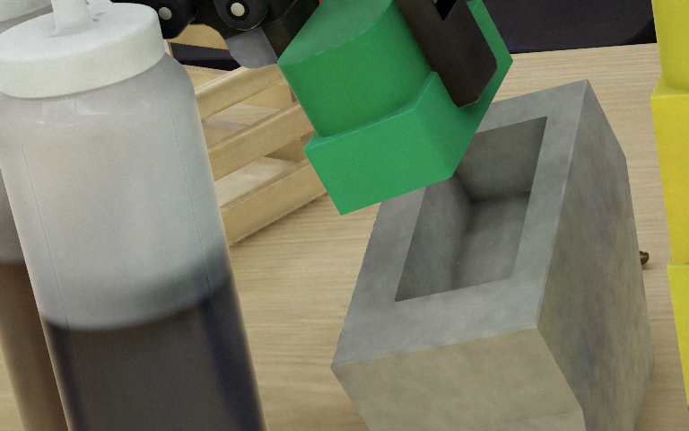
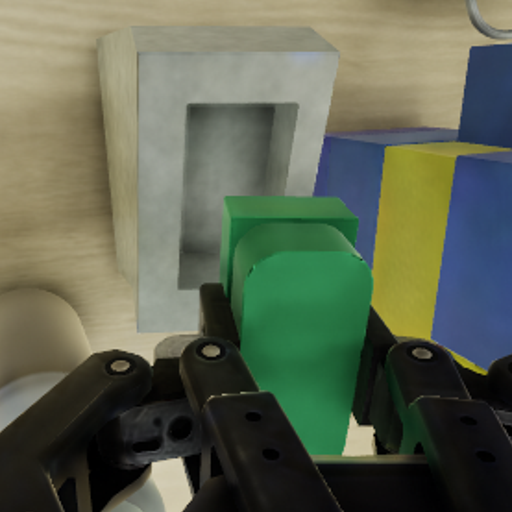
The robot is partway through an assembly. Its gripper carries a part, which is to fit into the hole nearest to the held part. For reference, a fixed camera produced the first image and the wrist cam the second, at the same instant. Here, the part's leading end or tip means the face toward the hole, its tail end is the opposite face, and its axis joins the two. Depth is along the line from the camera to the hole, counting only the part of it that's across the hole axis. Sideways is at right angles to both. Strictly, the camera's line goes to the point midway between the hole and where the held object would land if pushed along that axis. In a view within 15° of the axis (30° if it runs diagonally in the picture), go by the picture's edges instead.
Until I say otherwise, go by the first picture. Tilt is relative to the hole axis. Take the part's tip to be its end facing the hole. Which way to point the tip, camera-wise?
Away from the camera.
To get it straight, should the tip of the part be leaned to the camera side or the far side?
Lean it 13° to the far side.
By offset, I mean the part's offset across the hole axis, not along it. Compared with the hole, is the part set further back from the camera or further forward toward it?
Further forward
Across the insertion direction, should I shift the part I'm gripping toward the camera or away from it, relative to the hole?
I should shift it away from the camera.
